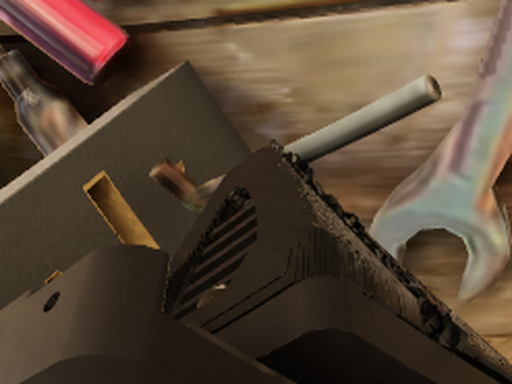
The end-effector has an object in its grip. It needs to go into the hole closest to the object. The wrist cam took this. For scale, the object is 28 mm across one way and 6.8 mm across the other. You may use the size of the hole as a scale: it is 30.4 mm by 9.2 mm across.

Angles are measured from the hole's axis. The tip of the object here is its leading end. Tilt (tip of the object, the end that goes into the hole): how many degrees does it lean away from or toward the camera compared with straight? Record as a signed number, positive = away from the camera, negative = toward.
7°
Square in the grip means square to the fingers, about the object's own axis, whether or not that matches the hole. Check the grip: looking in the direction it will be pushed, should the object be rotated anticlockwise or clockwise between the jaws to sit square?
It should be rotated anticlockwise between the jaws.
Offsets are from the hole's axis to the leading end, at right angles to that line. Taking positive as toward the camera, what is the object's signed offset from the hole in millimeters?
-7.3 mm
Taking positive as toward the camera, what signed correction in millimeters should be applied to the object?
+7.3 mm
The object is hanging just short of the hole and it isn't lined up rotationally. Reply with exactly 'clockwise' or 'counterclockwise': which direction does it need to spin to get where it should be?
clockwise
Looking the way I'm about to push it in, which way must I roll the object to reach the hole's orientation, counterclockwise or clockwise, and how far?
Clockwise, 15°.
